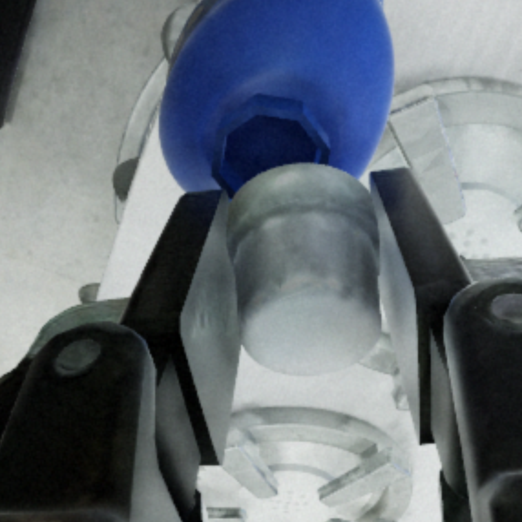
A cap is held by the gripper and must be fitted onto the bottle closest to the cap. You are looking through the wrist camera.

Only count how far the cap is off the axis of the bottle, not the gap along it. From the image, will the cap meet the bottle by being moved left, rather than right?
Yes

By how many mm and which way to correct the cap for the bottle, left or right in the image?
5.3 mm left

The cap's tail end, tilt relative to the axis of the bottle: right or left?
right

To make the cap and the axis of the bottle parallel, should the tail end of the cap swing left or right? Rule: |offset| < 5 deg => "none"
none

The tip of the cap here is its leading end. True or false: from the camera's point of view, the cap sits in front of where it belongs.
False

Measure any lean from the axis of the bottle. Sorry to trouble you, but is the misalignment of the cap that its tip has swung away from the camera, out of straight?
No

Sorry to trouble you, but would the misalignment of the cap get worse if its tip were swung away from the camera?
No

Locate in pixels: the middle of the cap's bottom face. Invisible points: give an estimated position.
(301, 224)

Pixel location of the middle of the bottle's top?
(269, 163)

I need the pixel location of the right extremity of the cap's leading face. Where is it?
(378, 223)

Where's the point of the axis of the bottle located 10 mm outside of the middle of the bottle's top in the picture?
(267, 190)

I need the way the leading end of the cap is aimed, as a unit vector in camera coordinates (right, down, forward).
[-0.04, -0.56, 0.82]

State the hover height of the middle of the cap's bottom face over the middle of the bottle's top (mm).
4.1

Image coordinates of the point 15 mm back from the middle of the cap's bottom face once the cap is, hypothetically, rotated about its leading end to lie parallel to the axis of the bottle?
(303, 276)

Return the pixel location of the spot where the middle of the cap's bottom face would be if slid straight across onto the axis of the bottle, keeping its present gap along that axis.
(268, 173)

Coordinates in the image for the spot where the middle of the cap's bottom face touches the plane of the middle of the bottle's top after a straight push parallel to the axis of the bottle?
(301, 212)

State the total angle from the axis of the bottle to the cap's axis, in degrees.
11
